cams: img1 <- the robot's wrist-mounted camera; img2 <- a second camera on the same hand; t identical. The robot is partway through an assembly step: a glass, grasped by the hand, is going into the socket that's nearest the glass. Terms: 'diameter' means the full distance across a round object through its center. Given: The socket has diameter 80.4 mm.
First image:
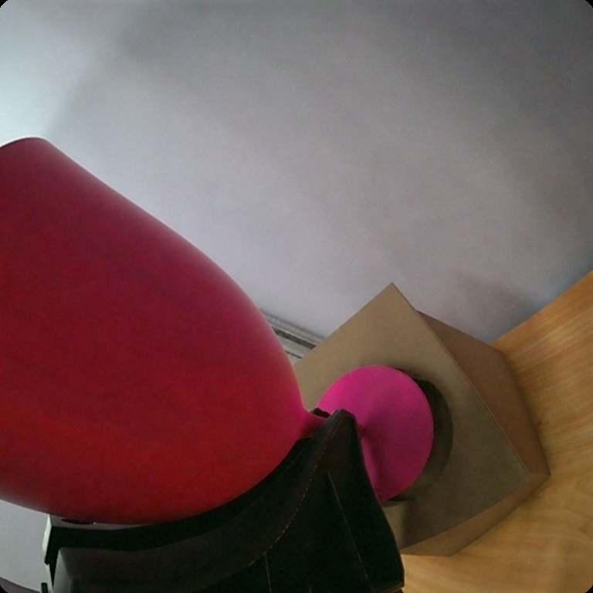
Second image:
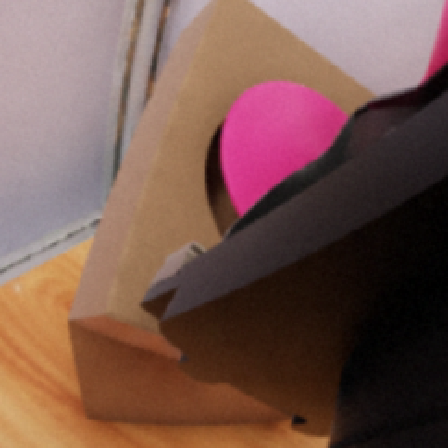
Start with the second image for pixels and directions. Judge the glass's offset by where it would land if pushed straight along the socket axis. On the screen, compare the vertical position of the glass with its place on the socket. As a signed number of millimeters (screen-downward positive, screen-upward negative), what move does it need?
+5.0 mm
